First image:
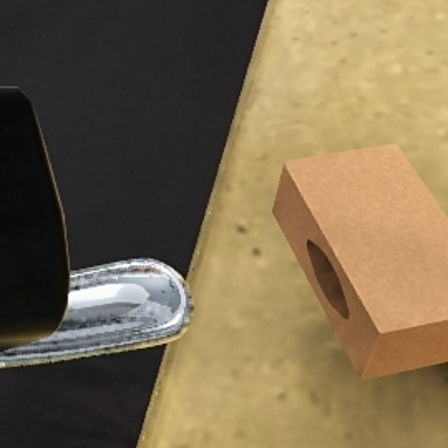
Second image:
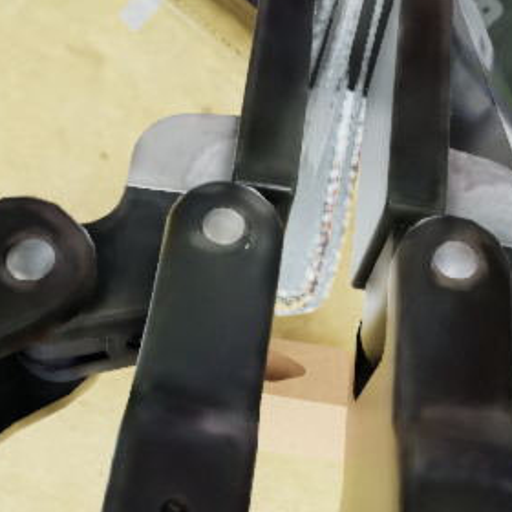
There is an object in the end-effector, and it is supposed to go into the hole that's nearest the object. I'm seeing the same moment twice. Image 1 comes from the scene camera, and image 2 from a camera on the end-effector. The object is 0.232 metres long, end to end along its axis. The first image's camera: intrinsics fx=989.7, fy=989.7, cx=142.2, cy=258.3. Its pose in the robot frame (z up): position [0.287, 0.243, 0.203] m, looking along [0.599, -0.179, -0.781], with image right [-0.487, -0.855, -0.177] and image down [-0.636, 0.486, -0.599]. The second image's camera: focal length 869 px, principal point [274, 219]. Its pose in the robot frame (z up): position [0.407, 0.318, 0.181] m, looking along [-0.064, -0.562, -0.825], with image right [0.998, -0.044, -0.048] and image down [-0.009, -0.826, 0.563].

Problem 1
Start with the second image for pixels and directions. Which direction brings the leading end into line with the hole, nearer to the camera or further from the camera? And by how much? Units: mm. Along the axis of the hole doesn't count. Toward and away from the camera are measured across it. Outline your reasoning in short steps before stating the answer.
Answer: The second image: leading end at [269, 310], hole at [260, 363]
The first image: leading end at [191, 292], hole at [327, 278]
Let g be the gap along the axis, d the offset away from the second image's camera, and s the offset to the right in the second image
s ≈ -1.1 mm
In the second image it looks 10.8 mm out along the axis: 0.52 g + 0.85 d = 10.8
In the first image it looks 26.3 mm out along the axis: 0.91 g + 0.36 d + 0.2 s = 26.3
Solving: g = 31.8 mm, d = -6.8 mm
Answer: further, 6.8 mm

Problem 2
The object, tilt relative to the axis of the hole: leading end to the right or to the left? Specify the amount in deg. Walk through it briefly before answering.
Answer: Leading end at [269, 310]
50 mm back along its center line: [317, 137]
If it were straight, that would be at [317, 136]
The difference has a component of 0.1 px to the left
At about 6.28 px/mm, that's 0.1 / 6.28 = 0.0 mm
Its back end leans asin(0.0 / 50) = 0° that way
Answer: 0 degrees
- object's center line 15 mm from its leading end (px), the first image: [117, 305]
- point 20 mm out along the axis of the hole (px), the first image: [238, 295]
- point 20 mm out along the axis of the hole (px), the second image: [273, 317]
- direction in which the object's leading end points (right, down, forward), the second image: [-0.15, 0.63, 0.76]
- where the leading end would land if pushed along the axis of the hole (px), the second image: [248, 387]
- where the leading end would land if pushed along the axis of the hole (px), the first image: [338, 264]
